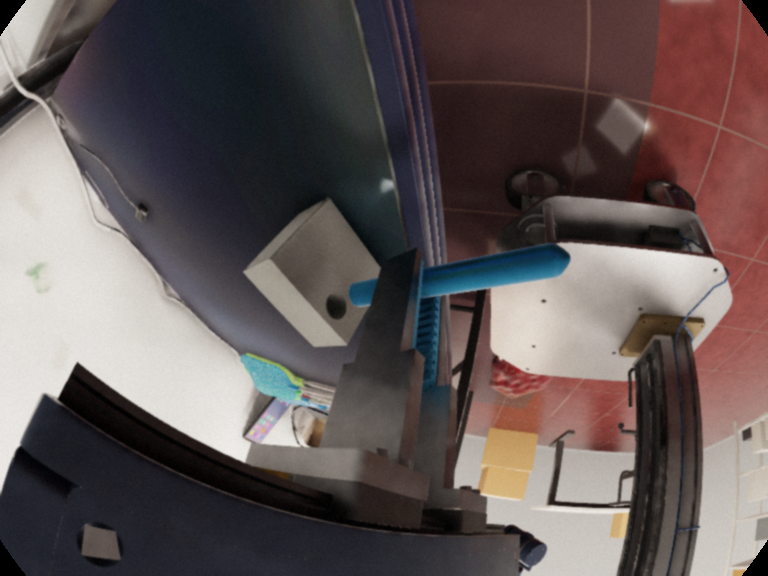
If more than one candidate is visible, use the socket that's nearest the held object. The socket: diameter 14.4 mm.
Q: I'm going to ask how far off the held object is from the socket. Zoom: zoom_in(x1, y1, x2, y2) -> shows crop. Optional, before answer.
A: zoom_in(300, 240, 400, 340)
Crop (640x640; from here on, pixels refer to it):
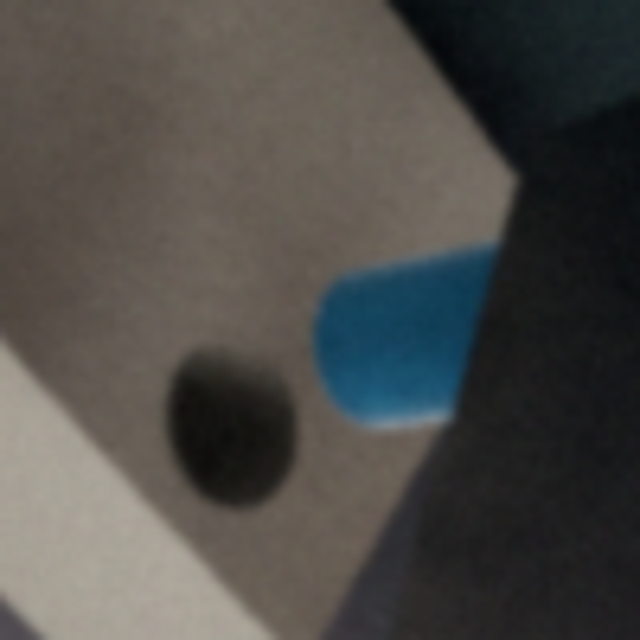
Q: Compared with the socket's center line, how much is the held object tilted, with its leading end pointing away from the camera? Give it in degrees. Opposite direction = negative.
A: -2
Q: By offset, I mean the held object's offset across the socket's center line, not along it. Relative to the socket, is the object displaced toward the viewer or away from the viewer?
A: Toward the viewer
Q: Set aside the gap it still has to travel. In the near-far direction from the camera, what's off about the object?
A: It's too near the camera.
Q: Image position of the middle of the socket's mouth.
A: x=233, y=423
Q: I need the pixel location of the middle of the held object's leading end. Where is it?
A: x=366, y=349
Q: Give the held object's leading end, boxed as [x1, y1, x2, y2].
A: [309, 269, 420, 429]
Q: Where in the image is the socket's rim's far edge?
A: x=295, y=410
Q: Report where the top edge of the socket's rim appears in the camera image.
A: x=217, y=338
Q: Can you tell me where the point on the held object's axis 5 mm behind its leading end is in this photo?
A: x=416, y=340
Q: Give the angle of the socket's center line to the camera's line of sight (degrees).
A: 42 degrees
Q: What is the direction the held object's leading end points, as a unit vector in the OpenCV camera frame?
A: [-0.78, 0.14, 0.61]
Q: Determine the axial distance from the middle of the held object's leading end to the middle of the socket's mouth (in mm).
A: 21.2 mm
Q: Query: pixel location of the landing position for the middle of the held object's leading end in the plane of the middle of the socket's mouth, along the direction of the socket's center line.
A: x=185, y=386
